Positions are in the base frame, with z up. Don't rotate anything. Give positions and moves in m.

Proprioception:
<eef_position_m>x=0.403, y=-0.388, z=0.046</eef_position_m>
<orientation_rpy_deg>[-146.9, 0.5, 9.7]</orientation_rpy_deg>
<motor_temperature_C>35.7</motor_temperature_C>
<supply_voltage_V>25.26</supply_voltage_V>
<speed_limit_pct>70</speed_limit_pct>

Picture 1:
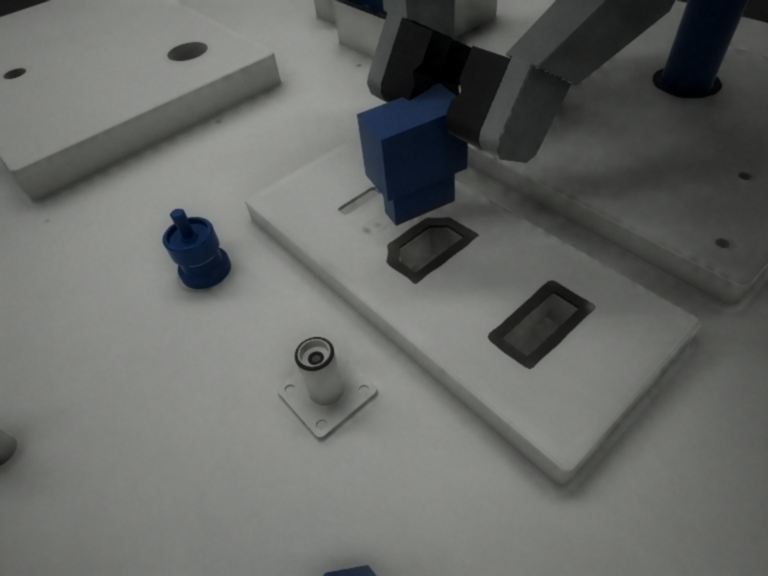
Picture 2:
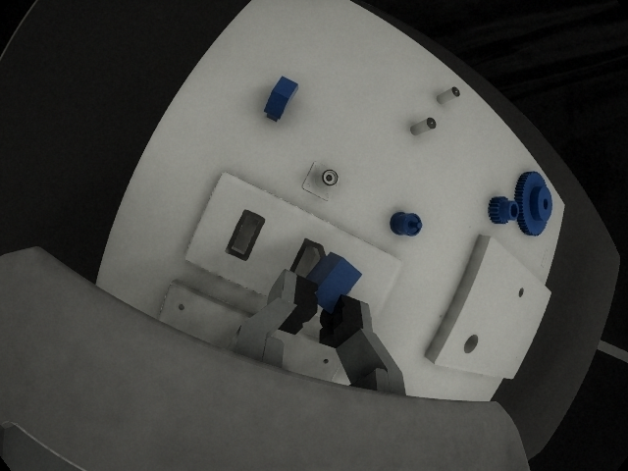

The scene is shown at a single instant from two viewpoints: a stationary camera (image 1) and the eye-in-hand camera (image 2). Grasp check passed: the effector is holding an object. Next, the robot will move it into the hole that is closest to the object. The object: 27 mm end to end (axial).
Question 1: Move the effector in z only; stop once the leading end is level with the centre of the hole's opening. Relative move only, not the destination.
x=0.000, y=0.000, z=-0.011
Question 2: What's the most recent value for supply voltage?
25.26 V
